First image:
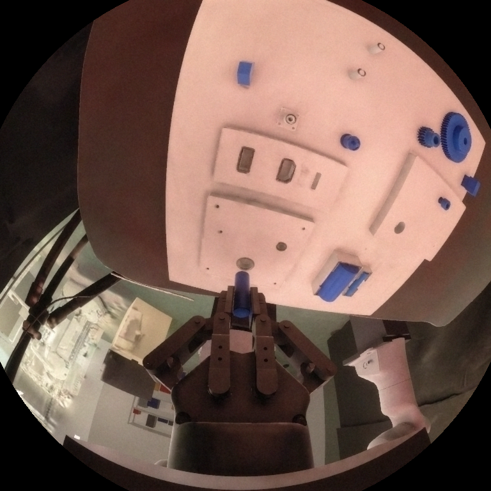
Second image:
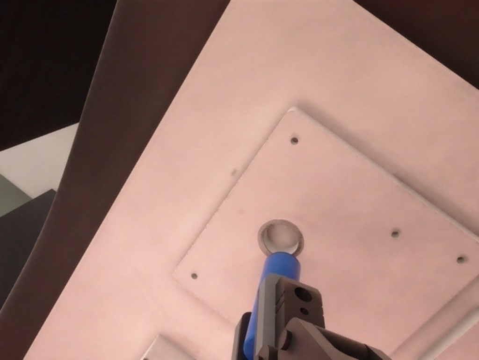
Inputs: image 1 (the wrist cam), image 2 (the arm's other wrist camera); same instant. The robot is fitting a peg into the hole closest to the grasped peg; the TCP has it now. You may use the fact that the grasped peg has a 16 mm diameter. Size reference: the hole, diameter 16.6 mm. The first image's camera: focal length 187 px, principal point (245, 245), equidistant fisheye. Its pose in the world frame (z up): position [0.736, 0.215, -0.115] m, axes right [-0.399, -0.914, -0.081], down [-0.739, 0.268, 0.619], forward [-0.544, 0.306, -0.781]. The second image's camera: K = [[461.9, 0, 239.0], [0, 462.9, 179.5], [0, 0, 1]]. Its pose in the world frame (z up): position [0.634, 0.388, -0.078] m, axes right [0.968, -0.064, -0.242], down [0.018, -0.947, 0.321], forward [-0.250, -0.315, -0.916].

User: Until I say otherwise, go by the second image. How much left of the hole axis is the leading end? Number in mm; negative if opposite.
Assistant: -4
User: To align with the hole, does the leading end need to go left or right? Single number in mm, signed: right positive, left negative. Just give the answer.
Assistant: -4
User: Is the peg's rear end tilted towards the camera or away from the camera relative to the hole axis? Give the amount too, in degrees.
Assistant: Away, 5°
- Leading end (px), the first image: (242, 276)
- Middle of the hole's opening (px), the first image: (245, 264)
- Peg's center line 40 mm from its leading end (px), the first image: (241, 305)
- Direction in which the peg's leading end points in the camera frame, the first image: [0.00, -0.55, 0.83]
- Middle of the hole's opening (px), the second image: (280, 240)
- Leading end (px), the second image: (282, 266)
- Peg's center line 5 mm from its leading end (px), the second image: (281, 273)
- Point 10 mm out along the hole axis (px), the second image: (277, 250)
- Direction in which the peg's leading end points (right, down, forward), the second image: [0.19, -0.42, 0.89]
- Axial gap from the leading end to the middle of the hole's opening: 24 mm
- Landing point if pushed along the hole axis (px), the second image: (290, 242)
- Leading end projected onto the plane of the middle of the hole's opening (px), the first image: (244, 261)
